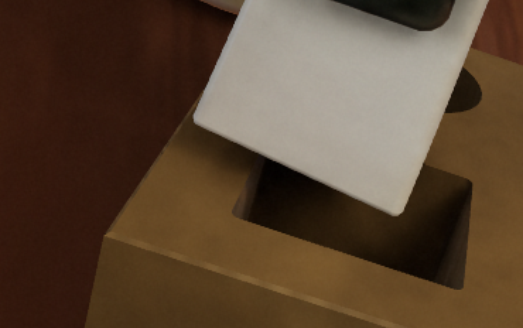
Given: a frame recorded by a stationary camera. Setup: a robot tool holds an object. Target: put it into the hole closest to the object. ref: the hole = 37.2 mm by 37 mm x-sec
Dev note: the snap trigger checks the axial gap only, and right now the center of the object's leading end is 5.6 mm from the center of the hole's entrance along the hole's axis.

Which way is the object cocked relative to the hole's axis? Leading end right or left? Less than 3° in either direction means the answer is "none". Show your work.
Leading end at (322, 129)
10 mm back along its center line: (343, 78)
If it were straight, that would be at (338, 76)
The difference has a component of 4.8 px right
At about 6.14 px/mm, that's 4.8 / 6.14 = 0.8 mm
Its rear end leans asin(0.8 / 10) = 5° that way, so its leading end points left
=> left

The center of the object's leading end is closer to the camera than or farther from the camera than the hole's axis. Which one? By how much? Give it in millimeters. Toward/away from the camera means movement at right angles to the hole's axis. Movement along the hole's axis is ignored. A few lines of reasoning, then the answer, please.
Leading end at (322, 129), hole at (363, 196)
Gap along the axis ≈ 5.6 mm
Pushed straight in, it lands at (313, 157)
Its miss has a component of 21.6 px farther from the camera
Scale that way ≈ 2.85 px/mm
Offset = 21.6 / 2.85 = 7.6 mm
=> 7.6 mm farther

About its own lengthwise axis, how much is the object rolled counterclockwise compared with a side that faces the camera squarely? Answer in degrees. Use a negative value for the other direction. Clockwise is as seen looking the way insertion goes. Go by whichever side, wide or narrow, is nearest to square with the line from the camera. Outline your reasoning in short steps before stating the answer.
Across its leading end, its midline runs from (225, 84) to (418, 174)
Square to the camera, that would run from (222, 87) to (420, 169)
So it's rolled about 5° clockwise
=> -5

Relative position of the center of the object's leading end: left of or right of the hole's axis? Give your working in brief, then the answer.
Leading end at (322, 129), hole at (363, 196)
Gap along the axis ≈ 5.6 mm
Pushed straight in, it lands at (313, 157)
Its miss has a component of 59.1 px left
Scale that way ≈ 5.97 px/mm
Offset = 59.1 / 5.97 = 9.9 mm
=> left

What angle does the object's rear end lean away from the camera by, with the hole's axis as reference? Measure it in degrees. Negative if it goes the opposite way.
0

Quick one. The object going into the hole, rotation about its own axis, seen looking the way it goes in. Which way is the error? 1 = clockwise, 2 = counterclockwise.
1

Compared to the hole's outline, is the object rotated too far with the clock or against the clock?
with
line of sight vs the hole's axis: 61°
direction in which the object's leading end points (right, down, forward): [-0.38, 0.79, 0.49]
